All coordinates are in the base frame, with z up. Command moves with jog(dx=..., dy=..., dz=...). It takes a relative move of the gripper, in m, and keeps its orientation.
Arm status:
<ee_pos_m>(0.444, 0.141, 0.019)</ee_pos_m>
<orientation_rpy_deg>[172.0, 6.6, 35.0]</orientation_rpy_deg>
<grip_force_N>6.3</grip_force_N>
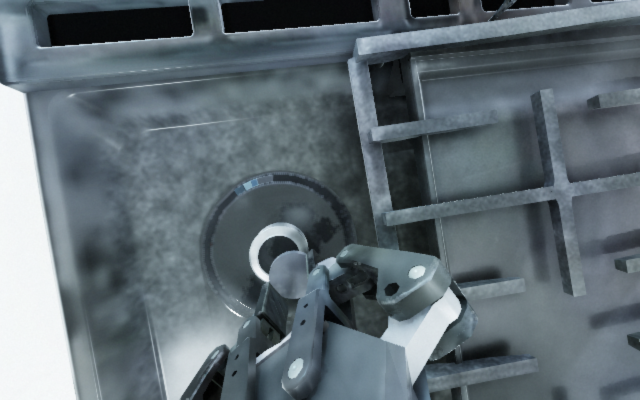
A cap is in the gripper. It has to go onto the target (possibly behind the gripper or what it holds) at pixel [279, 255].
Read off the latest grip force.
6.3 N
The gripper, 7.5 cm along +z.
jog(dx=0.000, dy=0.000, dz=0.075)
